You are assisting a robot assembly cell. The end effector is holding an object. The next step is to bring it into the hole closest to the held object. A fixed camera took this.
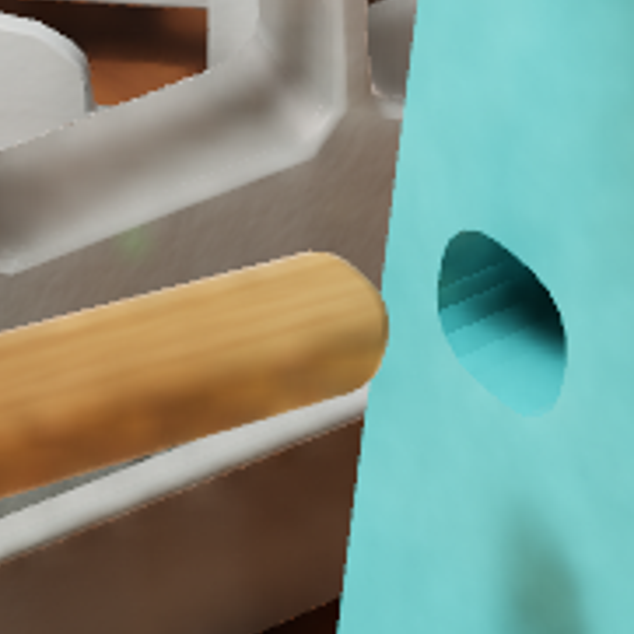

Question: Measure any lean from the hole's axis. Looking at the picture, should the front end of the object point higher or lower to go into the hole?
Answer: higher
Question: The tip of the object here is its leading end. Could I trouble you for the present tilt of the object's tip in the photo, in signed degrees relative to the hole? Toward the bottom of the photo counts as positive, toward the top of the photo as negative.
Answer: +6°
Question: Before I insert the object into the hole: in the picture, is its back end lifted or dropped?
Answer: Lifted
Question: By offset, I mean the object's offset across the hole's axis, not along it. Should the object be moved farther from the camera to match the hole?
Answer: Yes
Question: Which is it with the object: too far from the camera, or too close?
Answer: Too close to the camera, 3 mm.
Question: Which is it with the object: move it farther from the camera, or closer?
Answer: Move it farther from the camera, 3 mm.
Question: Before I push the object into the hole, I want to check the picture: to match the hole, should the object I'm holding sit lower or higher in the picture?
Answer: lower
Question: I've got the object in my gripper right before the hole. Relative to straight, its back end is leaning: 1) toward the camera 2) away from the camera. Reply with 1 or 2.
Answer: 1
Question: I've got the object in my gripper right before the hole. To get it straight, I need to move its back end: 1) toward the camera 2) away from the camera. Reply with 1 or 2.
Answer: 2
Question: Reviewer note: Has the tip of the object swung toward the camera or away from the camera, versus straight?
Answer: The tip has swung 7° away from the camera.
